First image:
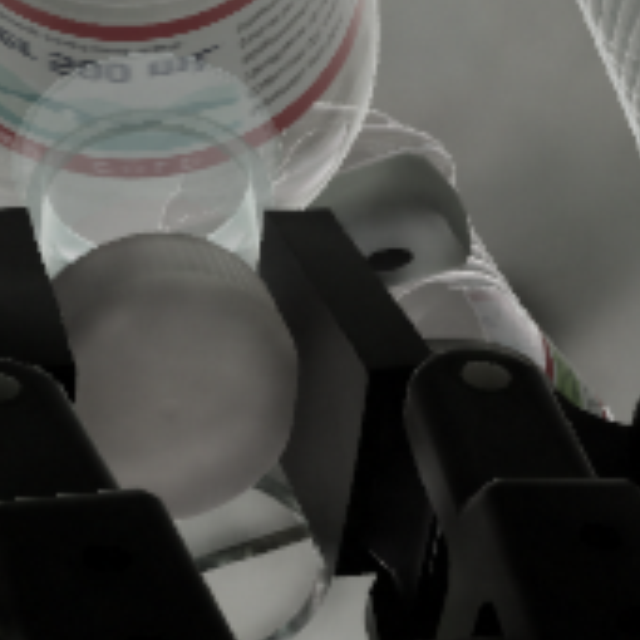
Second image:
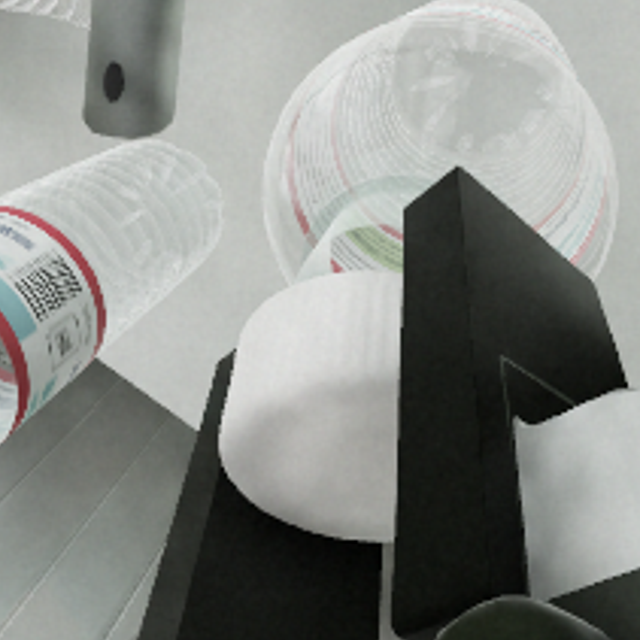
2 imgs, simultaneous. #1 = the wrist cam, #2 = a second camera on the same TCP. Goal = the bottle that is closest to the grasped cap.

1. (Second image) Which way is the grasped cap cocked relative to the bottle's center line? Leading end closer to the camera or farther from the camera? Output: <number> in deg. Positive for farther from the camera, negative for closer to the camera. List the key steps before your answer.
Leading end at (372, 370)
10 mm back along its center line: (368, 460)
If it were straight, that would be at (349, 433)
The difference has a component of 22.6 px farther from the camera
At about 8.97 px/mm, that's 22.6 / 8.97 = 2.5 mm
Its tail end leans asin(2.5 / 10) = 14° that way, so its leading end points closer to the camera
Final answer: -14
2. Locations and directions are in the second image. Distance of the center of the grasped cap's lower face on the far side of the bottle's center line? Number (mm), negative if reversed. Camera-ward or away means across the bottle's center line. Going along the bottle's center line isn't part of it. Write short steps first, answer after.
The second image: leading end at (372, 370), bottle at (403, 279)
The first image: leading end at (149, 357), bottle at (149, 216)
Let g be the gap along the axis, d the offset away from the second image's camera, and s the offset to the right in the second image
s ≈ 0.4 mm
In the second image it looks 9.7 mm out along the axis: 0.46 g + 0.89 d = 9.7
In the first image it looks 14.3 mm out along the axis: 0.65 g - 0.24 d - 0.72 s = 14.3
Solving: g = 22.2 mm, d = -0.6 mm
Final answer: -0.6
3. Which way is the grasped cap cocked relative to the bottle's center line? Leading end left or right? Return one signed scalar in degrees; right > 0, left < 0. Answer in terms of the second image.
-14
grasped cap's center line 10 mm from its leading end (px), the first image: (168, 404)
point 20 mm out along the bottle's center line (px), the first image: (155, 344)
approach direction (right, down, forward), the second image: [0.22, -0.33, 0.92]
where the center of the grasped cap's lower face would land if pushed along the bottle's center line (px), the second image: (407, 276)
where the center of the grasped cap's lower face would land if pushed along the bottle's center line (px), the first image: (143, 215)
